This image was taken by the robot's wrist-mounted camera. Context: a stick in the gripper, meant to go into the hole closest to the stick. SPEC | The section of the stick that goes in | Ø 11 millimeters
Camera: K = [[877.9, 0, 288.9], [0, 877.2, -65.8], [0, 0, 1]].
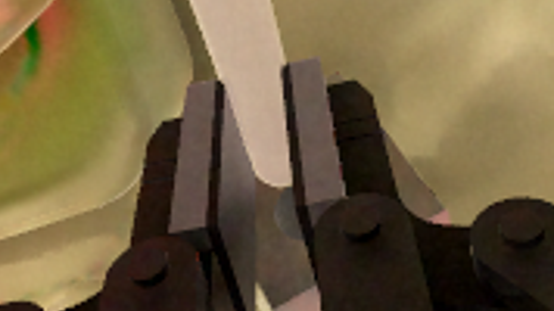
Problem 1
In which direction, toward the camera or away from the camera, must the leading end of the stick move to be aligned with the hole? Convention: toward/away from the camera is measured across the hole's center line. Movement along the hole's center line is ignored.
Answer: Away
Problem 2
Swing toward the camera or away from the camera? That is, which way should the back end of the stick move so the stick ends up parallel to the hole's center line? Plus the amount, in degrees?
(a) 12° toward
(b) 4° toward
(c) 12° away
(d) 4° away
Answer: a
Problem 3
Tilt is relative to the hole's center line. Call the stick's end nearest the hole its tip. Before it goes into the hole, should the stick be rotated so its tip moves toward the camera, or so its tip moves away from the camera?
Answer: It should be rotated so its tip moves away from the camera.
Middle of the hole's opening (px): (309, 208)
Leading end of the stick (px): (286, 178)
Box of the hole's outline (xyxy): [274, 178, 345, 241]
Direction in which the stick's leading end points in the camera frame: [0.23, 0.87, 0.44]
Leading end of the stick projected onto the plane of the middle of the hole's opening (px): (300, 220)
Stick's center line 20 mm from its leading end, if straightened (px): (263, 106)
